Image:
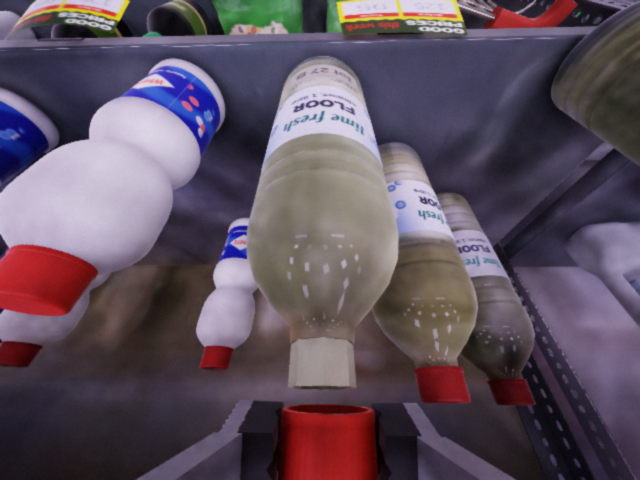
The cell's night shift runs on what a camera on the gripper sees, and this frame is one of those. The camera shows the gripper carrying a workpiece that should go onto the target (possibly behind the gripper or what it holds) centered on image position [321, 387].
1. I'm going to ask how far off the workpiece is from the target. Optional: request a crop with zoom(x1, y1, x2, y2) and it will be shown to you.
zoom(260, 340, 400, 480)
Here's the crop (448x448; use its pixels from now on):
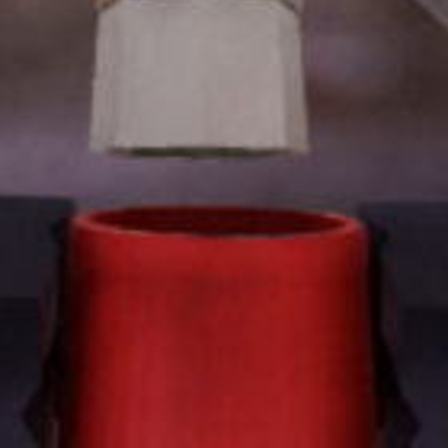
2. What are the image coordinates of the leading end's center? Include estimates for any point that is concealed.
[216, 219]
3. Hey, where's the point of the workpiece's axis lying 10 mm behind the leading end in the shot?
[217, 347]
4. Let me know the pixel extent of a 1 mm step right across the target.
8.6
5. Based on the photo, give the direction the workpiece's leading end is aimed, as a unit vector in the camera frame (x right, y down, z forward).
[0.01, -0.85, 0.53]
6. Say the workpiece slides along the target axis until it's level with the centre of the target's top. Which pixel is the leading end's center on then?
[215, 149]
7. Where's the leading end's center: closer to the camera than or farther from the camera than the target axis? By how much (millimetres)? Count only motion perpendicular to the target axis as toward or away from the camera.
Can't tell exactly from this view: somewhere between 11.0 mm closer and 12.0 mm farther. A closer look or another angle would help.
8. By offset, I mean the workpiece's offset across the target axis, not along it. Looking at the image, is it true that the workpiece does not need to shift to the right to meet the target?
Yes
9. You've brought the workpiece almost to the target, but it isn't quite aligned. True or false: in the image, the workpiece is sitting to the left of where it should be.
False
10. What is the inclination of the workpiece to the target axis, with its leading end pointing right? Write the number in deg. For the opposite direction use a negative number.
1
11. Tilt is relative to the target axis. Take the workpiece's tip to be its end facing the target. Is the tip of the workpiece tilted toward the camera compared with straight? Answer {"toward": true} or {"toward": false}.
{"toward": true}
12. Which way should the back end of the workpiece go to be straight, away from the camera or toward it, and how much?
Toward the camera, 5 degrees.
